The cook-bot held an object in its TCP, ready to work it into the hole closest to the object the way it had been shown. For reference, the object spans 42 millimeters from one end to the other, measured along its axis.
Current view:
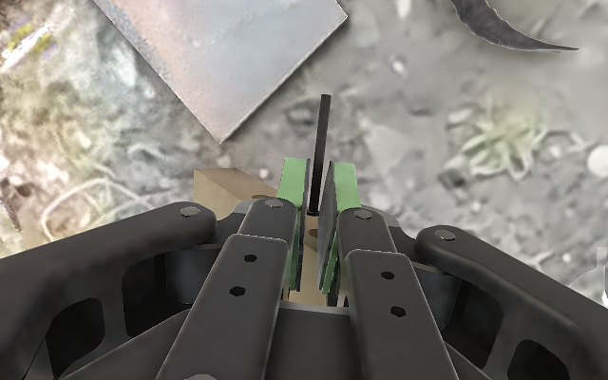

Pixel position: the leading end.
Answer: [312, 214]

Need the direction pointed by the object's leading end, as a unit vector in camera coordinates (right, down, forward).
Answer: [-0.10, 0.97, 0.21]

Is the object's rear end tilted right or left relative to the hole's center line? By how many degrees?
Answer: 0 deg

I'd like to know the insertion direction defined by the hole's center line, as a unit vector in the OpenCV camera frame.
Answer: [-0.10, 0.96, 0.25]

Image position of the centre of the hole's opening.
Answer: [320, 233]

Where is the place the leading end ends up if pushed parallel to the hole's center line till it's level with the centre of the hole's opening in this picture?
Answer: [309, 246]

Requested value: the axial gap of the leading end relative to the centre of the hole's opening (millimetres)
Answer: 12.3 mm

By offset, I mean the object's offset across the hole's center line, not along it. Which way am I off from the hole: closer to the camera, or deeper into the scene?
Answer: Closer to the camera.

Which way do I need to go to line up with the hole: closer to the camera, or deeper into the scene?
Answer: Deeper into the scene.

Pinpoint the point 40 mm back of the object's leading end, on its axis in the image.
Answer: [325, 100]
